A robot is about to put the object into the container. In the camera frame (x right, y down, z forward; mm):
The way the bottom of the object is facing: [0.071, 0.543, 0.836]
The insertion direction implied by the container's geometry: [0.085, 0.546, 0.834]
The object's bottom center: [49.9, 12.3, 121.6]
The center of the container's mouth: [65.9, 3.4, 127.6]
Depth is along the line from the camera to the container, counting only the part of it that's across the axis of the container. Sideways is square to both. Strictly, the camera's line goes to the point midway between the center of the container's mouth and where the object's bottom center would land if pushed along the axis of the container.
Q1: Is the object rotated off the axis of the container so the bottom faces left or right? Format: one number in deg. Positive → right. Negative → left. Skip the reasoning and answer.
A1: -1
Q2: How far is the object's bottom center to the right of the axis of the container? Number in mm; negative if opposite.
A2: -5.9
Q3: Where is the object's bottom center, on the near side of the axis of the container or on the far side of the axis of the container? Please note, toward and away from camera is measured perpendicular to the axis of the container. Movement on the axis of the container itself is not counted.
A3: Near side
